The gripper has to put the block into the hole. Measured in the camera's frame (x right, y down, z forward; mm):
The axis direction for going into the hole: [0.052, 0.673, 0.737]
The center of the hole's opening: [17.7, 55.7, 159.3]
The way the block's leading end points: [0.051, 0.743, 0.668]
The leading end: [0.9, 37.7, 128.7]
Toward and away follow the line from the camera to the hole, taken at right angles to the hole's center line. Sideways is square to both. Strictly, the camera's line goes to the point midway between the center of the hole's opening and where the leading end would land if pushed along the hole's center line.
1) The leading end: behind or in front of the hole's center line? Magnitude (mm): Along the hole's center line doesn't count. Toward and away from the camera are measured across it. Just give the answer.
8 mm in front
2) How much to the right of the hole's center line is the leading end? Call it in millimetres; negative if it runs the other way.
-15
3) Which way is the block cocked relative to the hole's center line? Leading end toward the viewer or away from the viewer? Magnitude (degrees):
6 degrees toward
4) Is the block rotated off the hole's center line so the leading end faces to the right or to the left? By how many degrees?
0 degrees
